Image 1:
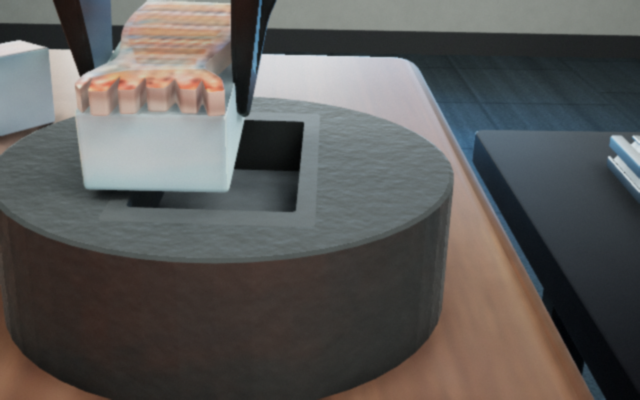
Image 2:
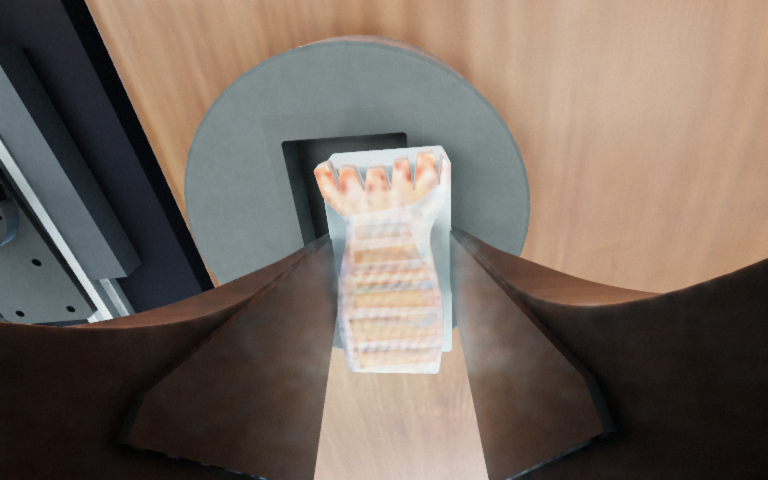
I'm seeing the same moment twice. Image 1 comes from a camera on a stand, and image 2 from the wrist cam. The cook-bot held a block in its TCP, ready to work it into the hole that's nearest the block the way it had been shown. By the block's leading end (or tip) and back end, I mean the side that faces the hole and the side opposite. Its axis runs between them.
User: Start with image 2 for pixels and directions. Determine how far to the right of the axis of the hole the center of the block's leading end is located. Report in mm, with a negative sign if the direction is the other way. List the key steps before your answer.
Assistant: Leading end at (393, 241), hole at (356, 232)
Gap along the axis ≈ 5.6 mm
Pushed straight in, it lands at (393, 233)
Its miss has a component of 37.7 px to the right
Scale that way ≈ 2.64 px/mm
Offset = 37.7 / 2.64 = 14.3 mm
Final answer: 14.3
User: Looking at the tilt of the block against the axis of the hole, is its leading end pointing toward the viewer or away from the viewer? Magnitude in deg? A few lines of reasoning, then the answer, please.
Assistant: Leading end at (393, 241)
20 mm back along its center line: (393, 268)
If it were straight, that would be at (392, 273)
The difference has a component of 5.4 px toward the viewer
At about 2.57 px/mm, that's 5.4 / 2.57 = 2.1 mm
Its back end leans asin(2.1 / 20) = 6° that way, so its leading end points away from the viewer
Final answer: Away, 6°
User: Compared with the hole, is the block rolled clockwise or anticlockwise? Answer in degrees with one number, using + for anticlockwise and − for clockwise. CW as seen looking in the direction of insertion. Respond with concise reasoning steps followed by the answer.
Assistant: Across its leading end, its midline runs from (344, 244) to (444, 238)
Matched to the hole, that would run from (344, 244) to (444, 238)
So it's rolled about 0°
Final answer: 0
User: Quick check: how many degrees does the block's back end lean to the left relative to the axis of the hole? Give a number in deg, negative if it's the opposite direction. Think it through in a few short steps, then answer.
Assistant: Leading end at (393, 241)
20 mm back along its center line: (393, 268)
If it were straight, that would be at (392, 273)
The difference has a component of 0.7 px to the left
At about 3.14 px/mm, that's 0.7 / 3.14 = 0.2 mm
Its back end leans asin(0.2 / 20) = 1° that way, so its leading end points to the right
Final answer: 1
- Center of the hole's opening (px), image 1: (226, 158)
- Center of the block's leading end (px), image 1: (176, 136)
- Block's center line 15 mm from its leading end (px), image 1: (173, 87)
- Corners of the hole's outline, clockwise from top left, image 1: (173, 117), (304, 121), (295, 212), (125, 207)
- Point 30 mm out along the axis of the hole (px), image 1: (225, 54)
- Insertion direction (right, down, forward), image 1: [-0.03, 0.92, 0.39]
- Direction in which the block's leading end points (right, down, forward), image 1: [-0.02, 0.88, 0.48]
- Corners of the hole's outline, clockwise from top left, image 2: (280, 141), (406, 131), (415, 303), (318, 308)
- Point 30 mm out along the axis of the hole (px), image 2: (346, 280)
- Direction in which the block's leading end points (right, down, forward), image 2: [0.04, -0.42, 0.91]
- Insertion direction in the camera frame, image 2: [0.03, -0.51, 0.86]
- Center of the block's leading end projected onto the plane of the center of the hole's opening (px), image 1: (177, 155)
